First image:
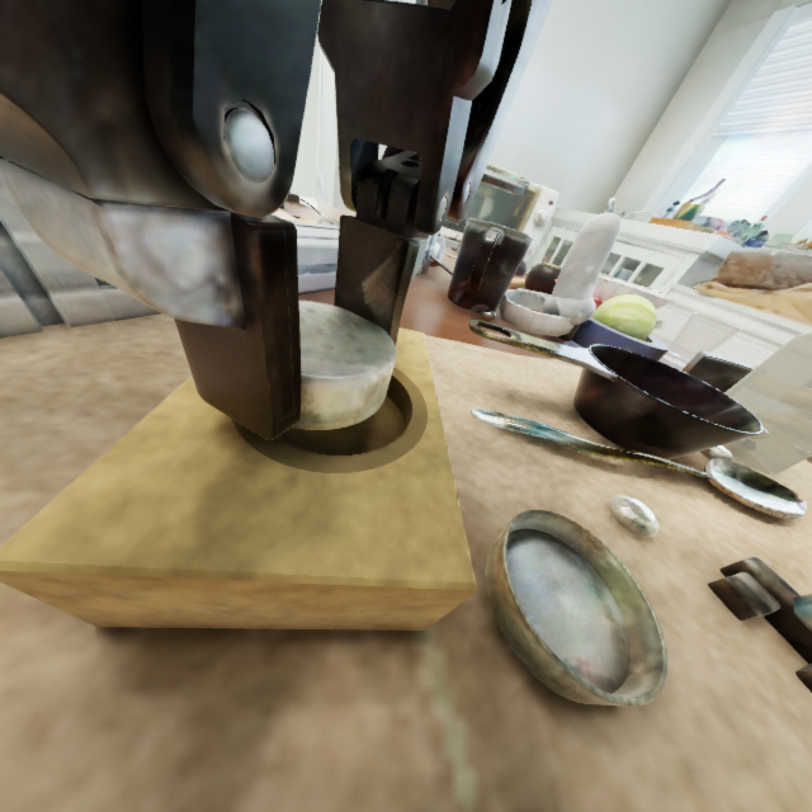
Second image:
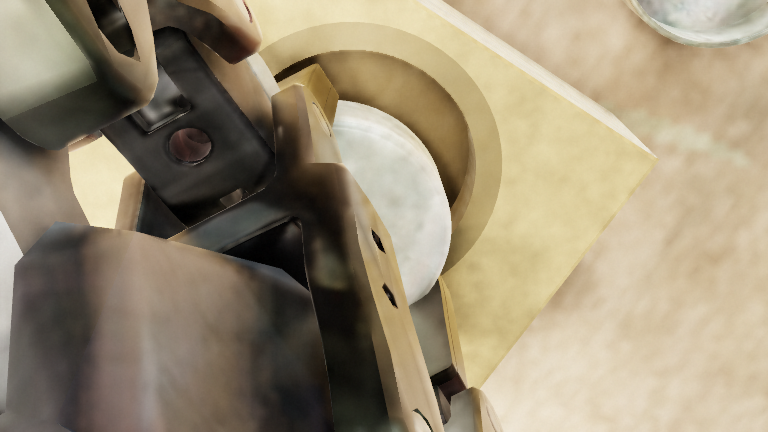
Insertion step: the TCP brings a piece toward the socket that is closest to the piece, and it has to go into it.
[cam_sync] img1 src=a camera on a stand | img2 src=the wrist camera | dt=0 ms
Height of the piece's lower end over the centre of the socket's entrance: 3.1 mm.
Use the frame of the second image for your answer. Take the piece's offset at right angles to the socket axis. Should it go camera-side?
Yes.
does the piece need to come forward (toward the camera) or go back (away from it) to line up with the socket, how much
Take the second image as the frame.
forward, 5.3 mm
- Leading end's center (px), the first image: [317, 381]
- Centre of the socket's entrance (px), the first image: [339, 394]
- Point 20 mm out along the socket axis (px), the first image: [346, 333]
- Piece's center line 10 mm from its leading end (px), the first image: [319, 351]
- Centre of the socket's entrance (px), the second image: [354, 170]
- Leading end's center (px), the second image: [334, 203]
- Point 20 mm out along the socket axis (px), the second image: [356, 210]
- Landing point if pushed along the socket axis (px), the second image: [334, 197]
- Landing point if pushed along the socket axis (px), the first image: [317, 390]
